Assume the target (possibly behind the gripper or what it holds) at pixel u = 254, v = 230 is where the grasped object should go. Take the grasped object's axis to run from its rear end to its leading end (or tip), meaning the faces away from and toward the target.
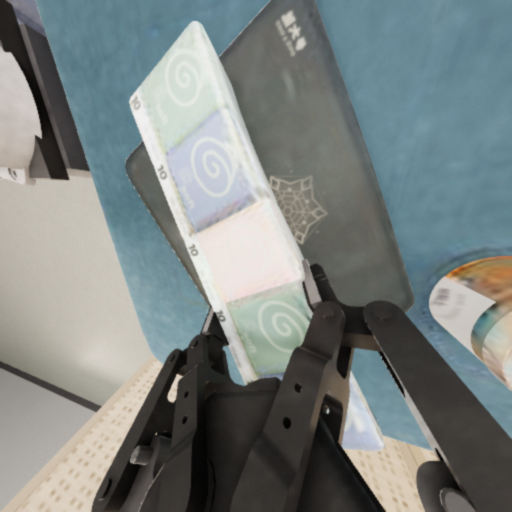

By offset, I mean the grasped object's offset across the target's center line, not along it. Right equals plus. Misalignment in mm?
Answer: 11.2 mm
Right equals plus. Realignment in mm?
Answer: -11.2 mm
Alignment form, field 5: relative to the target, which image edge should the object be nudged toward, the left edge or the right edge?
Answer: Left edge
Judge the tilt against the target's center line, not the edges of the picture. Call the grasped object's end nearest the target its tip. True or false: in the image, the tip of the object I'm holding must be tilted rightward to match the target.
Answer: False
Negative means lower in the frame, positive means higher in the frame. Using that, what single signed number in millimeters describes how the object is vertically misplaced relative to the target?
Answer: -11.9 mm
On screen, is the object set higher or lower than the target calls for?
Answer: lower
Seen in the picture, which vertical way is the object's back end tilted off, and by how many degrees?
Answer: Up, 10°
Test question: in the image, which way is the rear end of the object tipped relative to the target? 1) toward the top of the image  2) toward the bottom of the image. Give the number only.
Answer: 1
